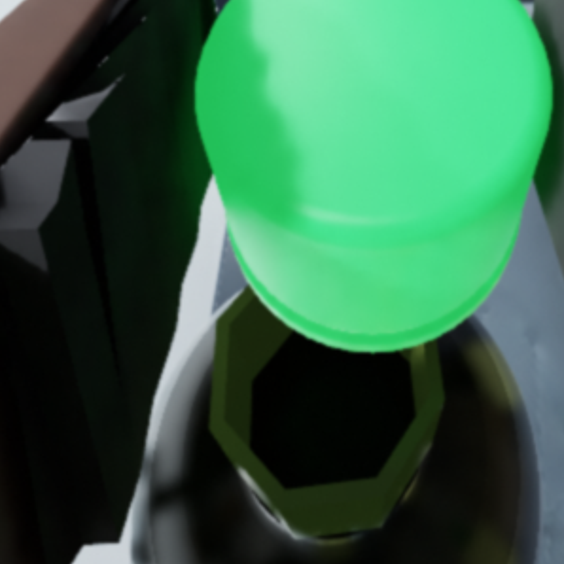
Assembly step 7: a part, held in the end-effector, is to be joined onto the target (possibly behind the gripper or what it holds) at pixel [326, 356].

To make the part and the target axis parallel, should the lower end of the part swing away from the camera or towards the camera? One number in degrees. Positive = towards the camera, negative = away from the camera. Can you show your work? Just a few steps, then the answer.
Lower end at [374, 188]
20 mm back along its center line: [374, 88]
If it were straight, that would be at [376, 77]
The difference has a component of 11.5 px towards the camera
At about 9.88 px/mm, that's 11.5 / 9.88 = 1.2 mm
Its tail end leans asin(1.2 / 20) = 3° that way, so its lower end points away from the camera
Final answer: 3
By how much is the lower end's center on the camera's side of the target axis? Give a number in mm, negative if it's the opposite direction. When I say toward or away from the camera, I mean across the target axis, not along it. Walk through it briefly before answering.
Lower end at [374, 188], target at [326, 356]
Gap along the axis ≈ 11.4 mm
Pushed straight on, it lands at [373, 235]
Its miss has a component of 117.4 px away from the camera
Scale that way ≈ 9.69 px/mm
Offset = 117.4 / 9.69 = 12.1 mm
Final answer: -12.1
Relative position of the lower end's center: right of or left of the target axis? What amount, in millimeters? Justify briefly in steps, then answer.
Lower end at [374, 188], target at [326, 356]
Gap along the axis ≈ 11.4 mm
Pushed straight on, it lands at [373, 235]
Its miss has a component of 50.4 px right
Scale that way ≈ 9.1 px/mm
Offset = 50.4 / 9.1 = 5.5 mm
Final answer: Right, 5.5 mm
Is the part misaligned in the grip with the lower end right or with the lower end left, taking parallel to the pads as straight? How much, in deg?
0°
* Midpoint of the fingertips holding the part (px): [376, 34]
